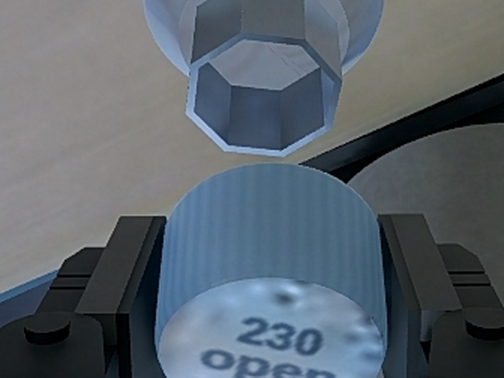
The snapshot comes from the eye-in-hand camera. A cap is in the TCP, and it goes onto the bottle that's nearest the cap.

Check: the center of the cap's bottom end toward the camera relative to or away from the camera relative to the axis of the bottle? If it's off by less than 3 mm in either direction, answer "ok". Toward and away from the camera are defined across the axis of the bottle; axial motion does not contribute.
away

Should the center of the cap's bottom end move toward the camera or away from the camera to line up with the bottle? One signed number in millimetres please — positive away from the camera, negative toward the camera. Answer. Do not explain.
-5.1

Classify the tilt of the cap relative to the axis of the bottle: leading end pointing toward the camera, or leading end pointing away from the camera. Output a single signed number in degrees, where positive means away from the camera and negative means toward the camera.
1

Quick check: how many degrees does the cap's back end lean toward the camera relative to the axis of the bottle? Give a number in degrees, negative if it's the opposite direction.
1
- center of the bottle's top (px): [263, 97]
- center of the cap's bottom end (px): [272, 242]
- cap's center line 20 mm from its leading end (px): [271, 343]
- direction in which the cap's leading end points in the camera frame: [0.00, -0.60, 0.80]
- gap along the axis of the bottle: 30.4 mm
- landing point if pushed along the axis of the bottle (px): [272, 120]
